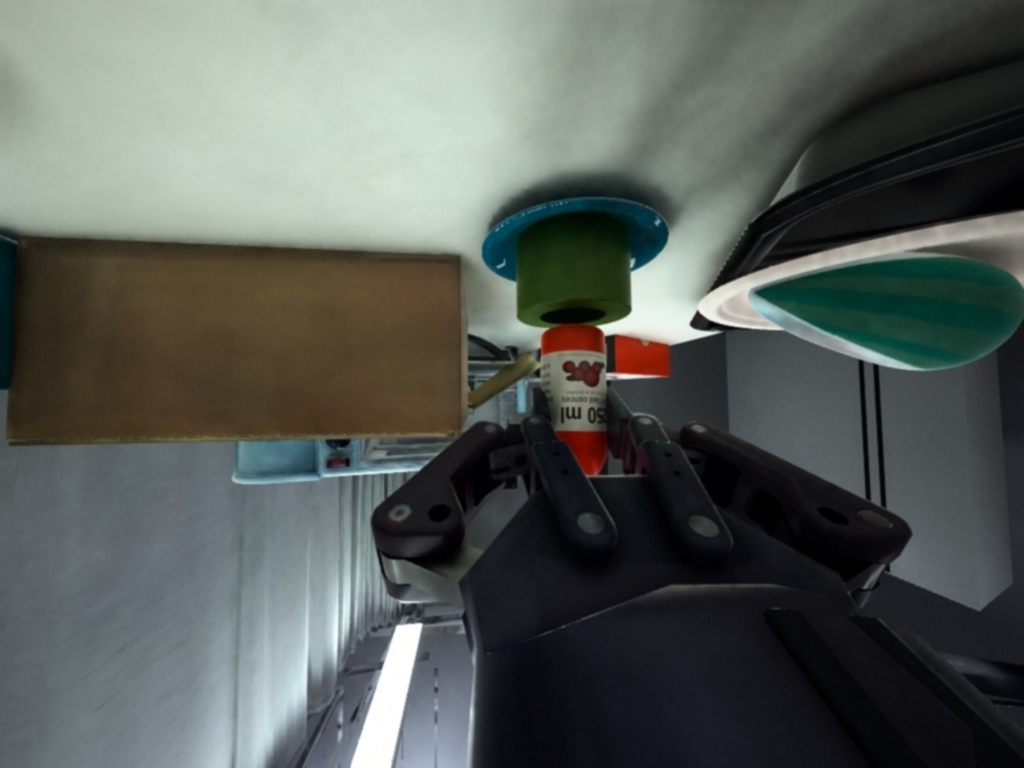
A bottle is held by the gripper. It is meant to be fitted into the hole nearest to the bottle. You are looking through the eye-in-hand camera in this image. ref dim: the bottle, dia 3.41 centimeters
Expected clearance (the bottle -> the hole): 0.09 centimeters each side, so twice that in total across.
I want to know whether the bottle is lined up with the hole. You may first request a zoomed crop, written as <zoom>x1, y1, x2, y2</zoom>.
<zoom>490, 270, 720, 500</zoom>
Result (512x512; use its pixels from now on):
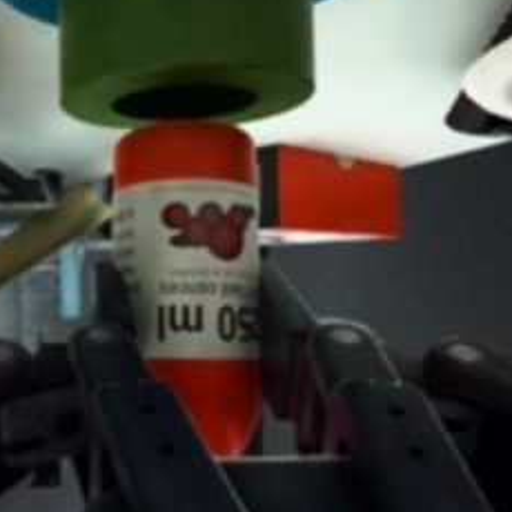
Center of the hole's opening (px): (183, 104)
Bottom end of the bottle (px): (183, 137)
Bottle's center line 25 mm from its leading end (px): (184, 238)
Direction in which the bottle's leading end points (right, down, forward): [0.02, -0.99, 0.13]
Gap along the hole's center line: 9 mm
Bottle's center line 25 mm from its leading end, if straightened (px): (184, 239)
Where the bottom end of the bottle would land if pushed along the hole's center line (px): (182, 101)
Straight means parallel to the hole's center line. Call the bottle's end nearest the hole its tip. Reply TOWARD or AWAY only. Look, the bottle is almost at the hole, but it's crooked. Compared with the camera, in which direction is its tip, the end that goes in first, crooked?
AWAY
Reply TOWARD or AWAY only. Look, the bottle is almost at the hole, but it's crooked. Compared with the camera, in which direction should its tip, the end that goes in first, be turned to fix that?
TOWARD
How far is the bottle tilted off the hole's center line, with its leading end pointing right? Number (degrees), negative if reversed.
0.5
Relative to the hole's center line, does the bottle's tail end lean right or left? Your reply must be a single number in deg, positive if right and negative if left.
-0.5
